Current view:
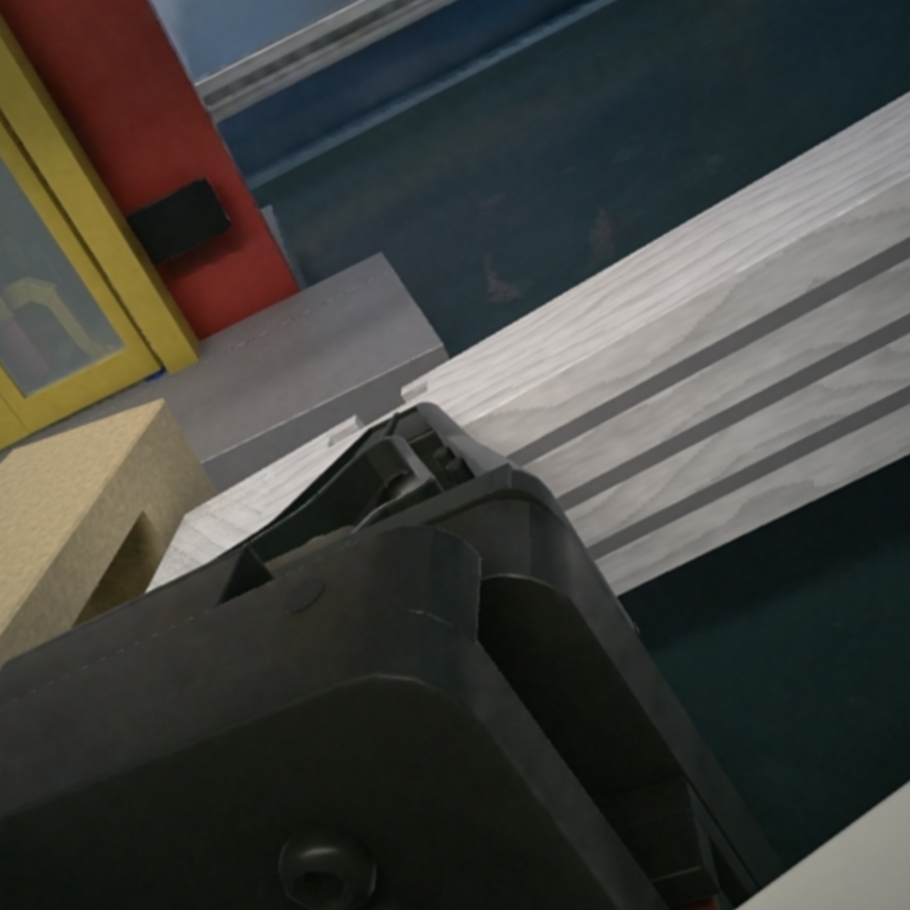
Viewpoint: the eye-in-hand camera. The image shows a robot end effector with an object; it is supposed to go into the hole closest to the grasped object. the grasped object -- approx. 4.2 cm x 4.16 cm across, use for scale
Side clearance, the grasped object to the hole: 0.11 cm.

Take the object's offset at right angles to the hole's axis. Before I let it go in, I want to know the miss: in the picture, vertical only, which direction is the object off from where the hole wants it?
Up
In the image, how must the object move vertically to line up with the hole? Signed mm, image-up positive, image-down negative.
-1.2 mm
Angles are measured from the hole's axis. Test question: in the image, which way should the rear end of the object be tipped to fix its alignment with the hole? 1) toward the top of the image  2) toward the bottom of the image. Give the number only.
2
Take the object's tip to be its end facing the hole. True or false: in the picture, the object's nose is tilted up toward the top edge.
False
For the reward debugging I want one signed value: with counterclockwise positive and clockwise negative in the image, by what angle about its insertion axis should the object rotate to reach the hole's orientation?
4°
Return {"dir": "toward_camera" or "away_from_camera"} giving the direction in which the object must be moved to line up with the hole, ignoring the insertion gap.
{"dir": "toward_camera"}
